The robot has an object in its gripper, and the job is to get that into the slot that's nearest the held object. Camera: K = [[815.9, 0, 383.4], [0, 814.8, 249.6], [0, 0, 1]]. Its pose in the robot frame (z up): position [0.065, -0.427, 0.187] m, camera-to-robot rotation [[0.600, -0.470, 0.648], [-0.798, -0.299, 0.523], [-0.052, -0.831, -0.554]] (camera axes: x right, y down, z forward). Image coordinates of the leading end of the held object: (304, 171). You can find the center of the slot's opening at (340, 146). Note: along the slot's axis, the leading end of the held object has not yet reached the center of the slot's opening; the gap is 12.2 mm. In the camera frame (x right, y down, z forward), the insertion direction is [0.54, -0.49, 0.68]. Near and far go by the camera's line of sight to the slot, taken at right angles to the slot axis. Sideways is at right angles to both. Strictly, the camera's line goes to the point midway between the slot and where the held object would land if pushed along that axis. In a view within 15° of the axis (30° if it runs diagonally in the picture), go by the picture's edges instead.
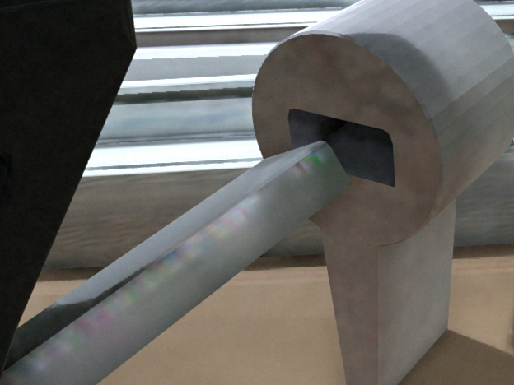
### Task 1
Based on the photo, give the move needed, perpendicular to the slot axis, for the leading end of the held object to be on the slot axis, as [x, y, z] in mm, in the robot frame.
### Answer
[0.0, -0.3, 0.3]

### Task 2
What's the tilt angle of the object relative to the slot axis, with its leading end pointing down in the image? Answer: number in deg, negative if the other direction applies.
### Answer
-1.1

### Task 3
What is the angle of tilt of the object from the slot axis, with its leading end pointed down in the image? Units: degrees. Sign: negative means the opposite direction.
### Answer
-1.1

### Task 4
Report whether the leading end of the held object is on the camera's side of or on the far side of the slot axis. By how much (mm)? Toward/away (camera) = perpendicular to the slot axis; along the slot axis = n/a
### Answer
0.4 mm to the far side

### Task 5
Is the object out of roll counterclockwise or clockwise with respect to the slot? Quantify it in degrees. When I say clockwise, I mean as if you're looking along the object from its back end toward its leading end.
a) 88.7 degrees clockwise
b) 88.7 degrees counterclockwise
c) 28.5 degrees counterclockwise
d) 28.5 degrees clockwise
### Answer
c

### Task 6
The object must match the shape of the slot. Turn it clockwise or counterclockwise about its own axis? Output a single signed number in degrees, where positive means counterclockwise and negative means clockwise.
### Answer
-28.5

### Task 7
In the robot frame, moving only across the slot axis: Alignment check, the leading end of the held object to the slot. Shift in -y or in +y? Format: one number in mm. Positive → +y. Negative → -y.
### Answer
-0.3

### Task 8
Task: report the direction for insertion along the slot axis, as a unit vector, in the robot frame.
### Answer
[1.00, 0.07, 0.00]

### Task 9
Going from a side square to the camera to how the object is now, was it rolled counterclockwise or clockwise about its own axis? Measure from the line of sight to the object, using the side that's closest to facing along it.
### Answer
Clockwise

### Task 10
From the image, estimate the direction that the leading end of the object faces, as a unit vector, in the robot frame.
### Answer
[1.00, -0.01, 0.09]

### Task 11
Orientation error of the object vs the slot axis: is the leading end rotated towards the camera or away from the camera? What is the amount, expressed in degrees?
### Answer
6.9 degrees towards

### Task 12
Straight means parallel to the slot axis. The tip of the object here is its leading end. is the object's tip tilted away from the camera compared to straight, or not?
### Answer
no

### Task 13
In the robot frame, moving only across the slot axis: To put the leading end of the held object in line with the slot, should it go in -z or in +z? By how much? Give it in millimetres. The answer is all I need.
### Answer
0.3 mm +z

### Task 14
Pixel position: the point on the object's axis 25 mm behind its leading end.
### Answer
(214, 236)

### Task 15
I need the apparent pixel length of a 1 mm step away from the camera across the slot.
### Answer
3.3

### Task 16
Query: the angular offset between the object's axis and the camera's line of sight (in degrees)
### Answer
54.8

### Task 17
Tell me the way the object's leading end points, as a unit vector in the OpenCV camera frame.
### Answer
[0.60, -0.54, 0.59]

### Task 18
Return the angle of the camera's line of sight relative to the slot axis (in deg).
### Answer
44.8

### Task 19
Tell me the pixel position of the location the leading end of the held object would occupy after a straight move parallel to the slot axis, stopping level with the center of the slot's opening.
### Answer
(338, 147)
